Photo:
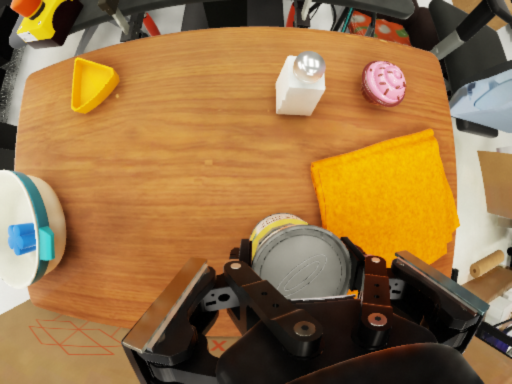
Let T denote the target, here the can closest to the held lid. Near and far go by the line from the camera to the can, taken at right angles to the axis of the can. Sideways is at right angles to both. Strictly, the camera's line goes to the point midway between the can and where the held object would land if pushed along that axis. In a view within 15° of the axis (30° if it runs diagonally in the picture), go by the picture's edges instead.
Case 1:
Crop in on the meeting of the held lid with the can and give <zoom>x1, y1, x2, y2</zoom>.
<zoom>250, 200, 390, 340</zoom>
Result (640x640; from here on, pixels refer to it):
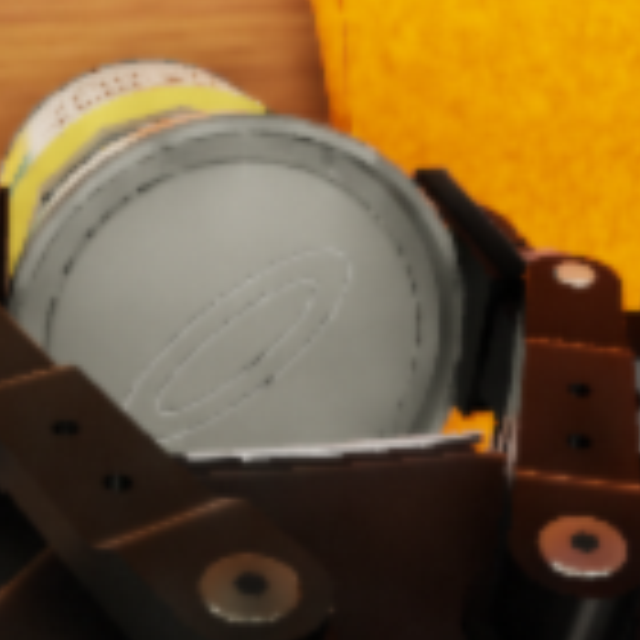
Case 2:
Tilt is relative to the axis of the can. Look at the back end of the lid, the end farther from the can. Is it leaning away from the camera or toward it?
Toward it
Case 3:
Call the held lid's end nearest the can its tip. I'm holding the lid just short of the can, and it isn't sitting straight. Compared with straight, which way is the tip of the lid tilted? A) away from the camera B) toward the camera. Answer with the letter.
A
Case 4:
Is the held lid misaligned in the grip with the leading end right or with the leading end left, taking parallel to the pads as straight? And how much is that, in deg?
0°
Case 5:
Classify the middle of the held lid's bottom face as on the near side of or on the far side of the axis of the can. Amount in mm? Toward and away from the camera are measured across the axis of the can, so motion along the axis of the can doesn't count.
0.6 mm to the near side
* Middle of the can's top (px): x=185, y=276
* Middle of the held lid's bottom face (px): x=224, y=328
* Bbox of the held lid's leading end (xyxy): [4, 111, 430, 525]
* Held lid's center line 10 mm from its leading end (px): x=237, y=348
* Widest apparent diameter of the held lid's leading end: 436 px
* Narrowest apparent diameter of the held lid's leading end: 403 px
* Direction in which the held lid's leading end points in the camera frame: [-0.01, 0.05, 1.00]
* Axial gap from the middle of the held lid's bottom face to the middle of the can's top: 30.1 mm
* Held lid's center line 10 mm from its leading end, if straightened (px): x=239, y=352
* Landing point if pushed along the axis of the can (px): x=189, y=270
